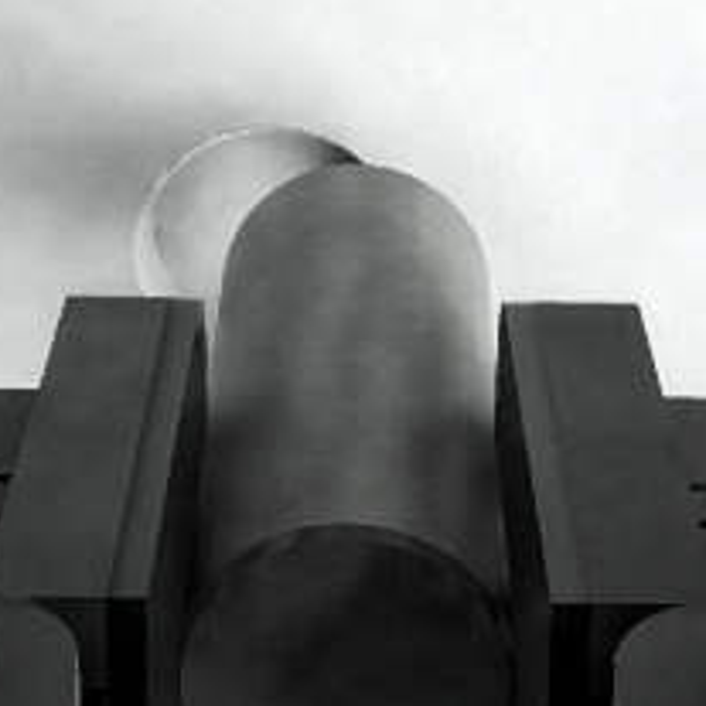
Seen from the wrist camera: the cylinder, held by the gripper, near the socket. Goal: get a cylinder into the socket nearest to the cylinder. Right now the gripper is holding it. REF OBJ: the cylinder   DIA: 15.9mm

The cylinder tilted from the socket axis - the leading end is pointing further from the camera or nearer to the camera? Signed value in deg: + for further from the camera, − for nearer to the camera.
-1

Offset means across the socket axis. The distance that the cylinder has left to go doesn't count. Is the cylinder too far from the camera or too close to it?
Too close to the camera, by 3.2 mm.

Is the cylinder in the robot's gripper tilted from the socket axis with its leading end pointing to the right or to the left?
Left

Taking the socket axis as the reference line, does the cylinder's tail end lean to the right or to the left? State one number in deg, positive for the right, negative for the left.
4

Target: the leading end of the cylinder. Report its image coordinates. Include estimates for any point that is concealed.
(356, 287)

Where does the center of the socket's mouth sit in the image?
(272, 259)

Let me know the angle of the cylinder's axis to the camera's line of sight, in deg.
22 degrees

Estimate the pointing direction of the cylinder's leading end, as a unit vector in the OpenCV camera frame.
[0.01, -0.39, 0.92]

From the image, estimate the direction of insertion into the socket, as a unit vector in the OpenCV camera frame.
[0.07, -0.35, 0.93]

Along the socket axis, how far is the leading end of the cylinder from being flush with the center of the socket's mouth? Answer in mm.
10.4 mm

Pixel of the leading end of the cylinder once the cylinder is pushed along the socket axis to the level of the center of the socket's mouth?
(367, 232)
